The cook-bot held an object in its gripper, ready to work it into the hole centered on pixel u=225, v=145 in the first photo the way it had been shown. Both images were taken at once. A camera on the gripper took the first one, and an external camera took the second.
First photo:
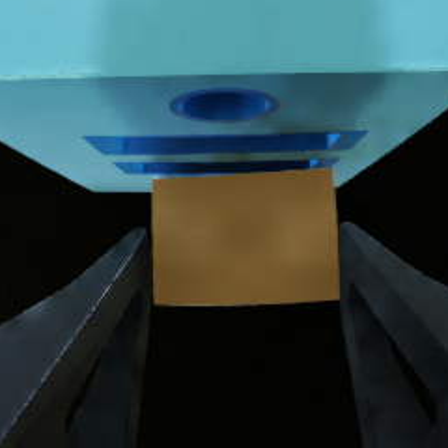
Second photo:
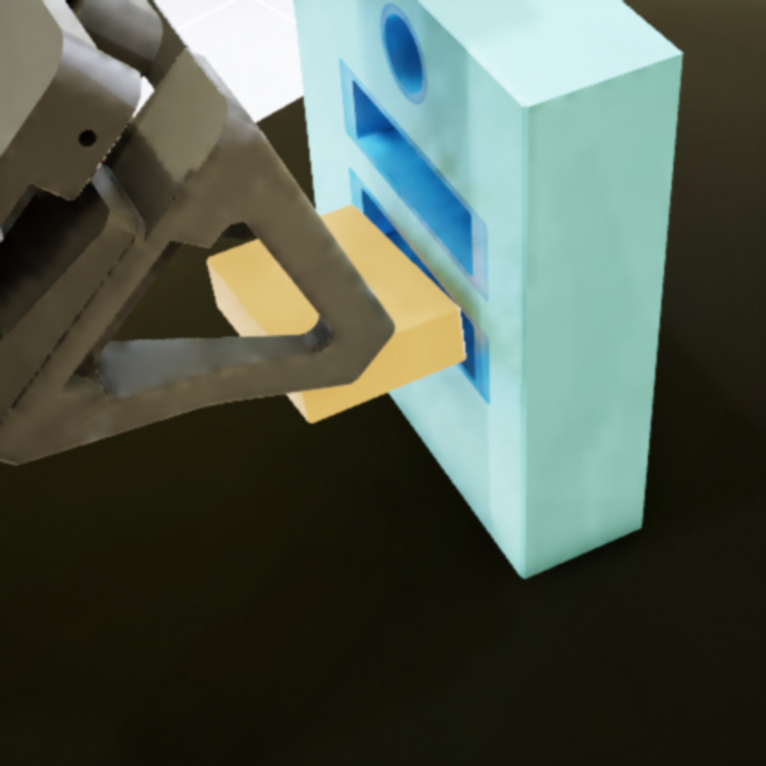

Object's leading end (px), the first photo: (242,177)
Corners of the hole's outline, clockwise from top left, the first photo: (109,138), (342,133), (328,149), (124,153)
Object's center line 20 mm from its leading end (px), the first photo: (246,250)
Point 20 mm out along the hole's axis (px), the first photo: (227,232)
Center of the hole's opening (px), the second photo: (410,174)
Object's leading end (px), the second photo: (407,278)
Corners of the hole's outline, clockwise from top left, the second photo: (351,77), (471,214), (473,278), (357,139)
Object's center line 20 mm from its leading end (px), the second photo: (318,312)
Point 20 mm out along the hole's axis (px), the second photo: (317,207)
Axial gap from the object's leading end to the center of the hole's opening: 4 mm
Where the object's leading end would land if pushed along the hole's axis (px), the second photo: (424,271)
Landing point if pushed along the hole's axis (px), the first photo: (242,163)
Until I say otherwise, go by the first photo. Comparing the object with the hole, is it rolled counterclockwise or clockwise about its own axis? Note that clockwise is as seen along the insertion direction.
Counterclockwise
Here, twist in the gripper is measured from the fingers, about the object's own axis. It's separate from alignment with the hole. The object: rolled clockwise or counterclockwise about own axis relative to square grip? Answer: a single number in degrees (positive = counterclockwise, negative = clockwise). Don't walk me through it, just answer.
7.8
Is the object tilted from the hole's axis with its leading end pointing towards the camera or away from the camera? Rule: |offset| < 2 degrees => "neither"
neither
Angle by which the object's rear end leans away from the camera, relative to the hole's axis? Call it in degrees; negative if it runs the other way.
0.6
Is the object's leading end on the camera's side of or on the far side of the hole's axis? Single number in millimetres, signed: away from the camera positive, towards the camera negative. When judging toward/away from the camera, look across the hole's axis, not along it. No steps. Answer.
22
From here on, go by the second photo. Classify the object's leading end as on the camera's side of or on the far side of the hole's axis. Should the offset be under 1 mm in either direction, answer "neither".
Far side
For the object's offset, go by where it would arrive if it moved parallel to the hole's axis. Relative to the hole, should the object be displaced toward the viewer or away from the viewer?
Toward the viewer
